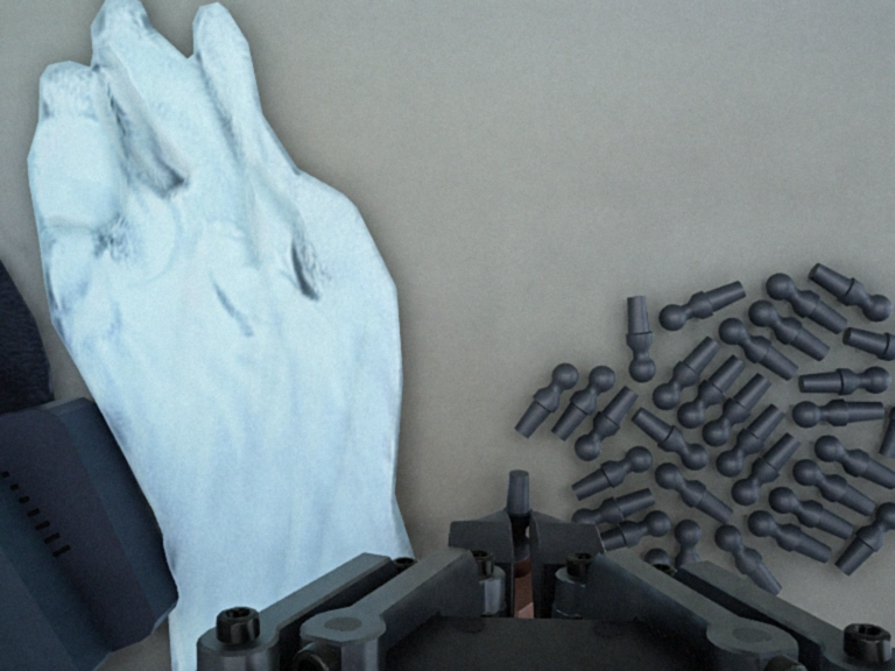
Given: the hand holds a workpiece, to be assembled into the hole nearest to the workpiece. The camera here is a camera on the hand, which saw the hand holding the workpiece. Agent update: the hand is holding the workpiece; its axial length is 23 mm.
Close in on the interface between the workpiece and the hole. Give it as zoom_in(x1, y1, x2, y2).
zoom_in(430, 450, 600, 620)
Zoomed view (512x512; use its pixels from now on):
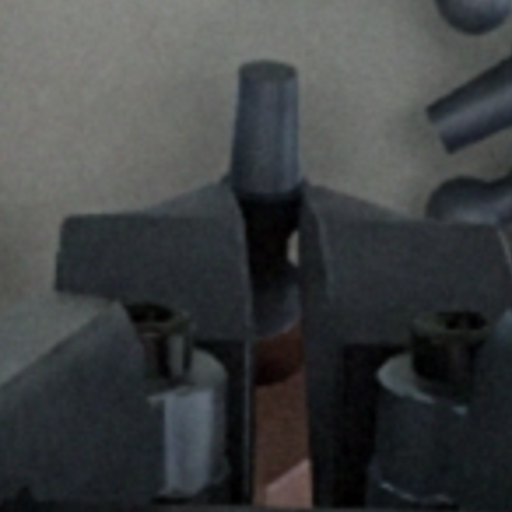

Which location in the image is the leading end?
[260, 334]

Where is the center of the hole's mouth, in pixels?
[254, 351]

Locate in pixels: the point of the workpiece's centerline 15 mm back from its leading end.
[265, 164]

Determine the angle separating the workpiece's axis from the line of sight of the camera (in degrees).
63

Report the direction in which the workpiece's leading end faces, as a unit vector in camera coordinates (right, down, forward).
[-0.01, 0.97, 0.23]

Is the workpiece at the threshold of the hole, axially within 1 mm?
yes

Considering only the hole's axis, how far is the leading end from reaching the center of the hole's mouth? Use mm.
0.3 mm

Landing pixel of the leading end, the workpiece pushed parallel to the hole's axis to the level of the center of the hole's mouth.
[260, 336]

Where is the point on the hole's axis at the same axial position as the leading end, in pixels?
[254, 349]

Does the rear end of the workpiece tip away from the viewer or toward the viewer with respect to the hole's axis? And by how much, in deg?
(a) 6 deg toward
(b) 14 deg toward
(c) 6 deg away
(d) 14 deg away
d

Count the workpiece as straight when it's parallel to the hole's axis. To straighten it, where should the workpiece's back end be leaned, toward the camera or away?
It should be leaned toward the camera.

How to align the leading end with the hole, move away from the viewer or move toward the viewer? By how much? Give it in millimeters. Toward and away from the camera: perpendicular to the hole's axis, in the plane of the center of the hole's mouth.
1.9 mm toward
